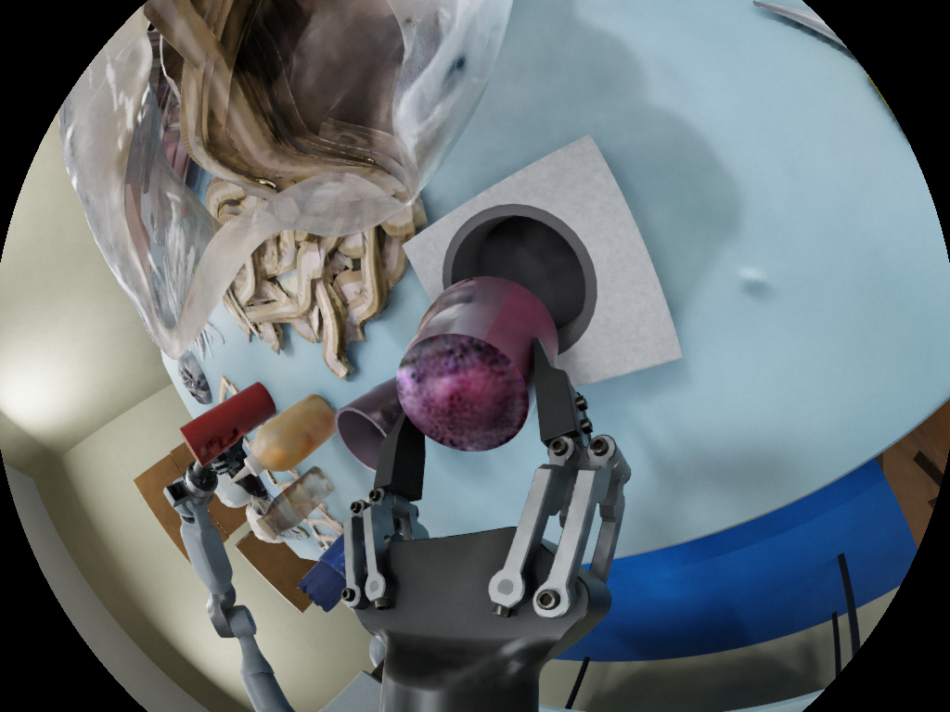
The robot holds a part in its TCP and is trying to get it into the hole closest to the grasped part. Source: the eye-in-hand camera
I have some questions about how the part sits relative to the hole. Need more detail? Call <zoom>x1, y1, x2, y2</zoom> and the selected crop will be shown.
<zoom>220, 40, 620, 440</zoom>
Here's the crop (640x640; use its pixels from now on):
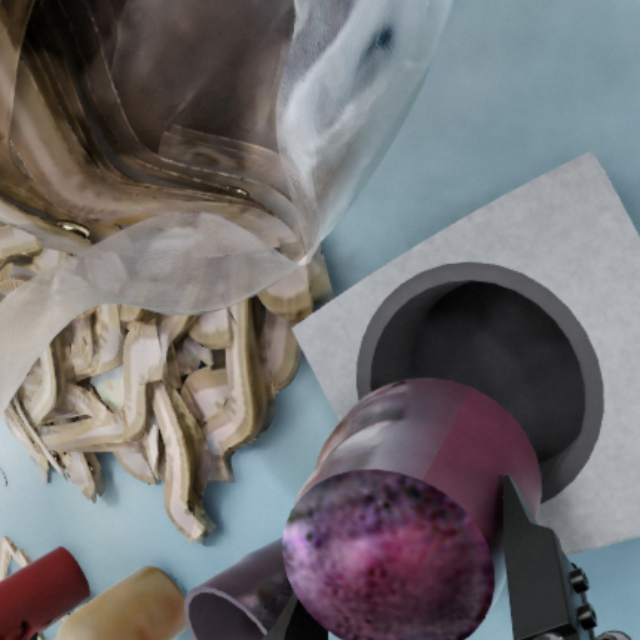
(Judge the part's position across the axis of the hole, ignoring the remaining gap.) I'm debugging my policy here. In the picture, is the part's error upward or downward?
Downward
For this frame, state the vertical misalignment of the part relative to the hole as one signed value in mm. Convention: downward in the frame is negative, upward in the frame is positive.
-32.6 mm
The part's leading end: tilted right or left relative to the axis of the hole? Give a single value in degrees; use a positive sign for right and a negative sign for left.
-12
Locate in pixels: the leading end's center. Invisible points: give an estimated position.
(430, 486)
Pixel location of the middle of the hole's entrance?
(470, 395)
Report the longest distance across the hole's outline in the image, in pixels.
227 px
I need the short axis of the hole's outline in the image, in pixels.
206 px
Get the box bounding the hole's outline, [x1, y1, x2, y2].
[371, 280, 585, 499]
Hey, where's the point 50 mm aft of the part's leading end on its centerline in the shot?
(393, 553)
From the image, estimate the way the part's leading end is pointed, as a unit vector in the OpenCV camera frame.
[0.25, -0.42, 0.87]
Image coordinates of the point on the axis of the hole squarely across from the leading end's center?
(454, 405)
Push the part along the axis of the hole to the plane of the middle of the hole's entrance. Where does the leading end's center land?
(446, 471)
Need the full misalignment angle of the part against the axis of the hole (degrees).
12°
